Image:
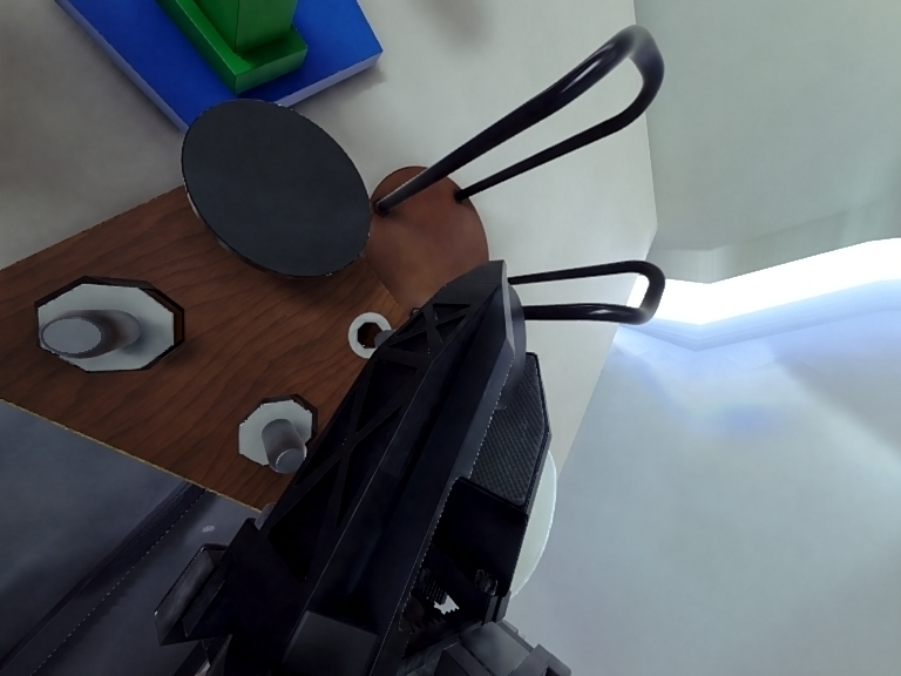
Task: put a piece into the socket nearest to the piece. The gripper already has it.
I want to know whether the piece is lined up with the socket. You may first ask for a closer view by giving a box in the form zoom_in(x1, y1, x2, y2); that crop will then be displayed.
zoom_in(320, 290, 440, 410)
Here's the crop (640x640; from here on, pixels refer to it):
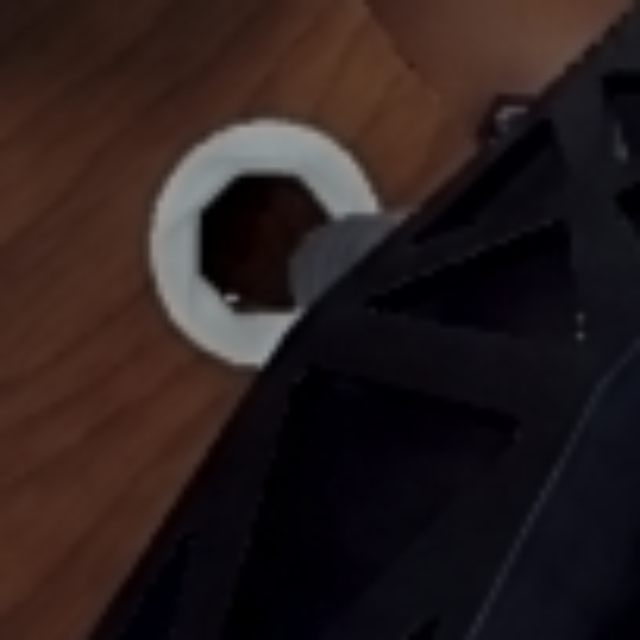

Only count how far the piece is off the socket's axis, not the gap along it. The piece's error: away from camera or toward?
Away from the camera.

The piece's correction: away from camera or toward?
Toward the camera.

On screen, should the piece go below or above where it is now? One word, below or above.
above

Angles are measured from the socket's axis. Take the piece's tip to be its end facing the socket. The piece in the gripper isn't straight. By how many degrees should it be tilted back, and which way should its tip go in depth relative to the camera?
14°, tip away from the camera

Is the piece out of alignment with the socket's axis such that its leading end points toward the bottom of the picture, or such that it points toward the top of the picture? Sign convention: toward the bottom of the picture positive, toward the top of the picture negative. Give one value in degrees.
+4
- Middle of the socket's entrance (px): (273, 244)
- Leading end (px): (323, 272)
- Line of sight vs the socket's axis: 26°
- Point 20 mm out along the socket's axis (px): (397, 259)
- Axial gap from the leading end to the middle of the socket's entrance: 3.9 mm
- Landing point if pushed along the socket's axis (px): (301, 269)
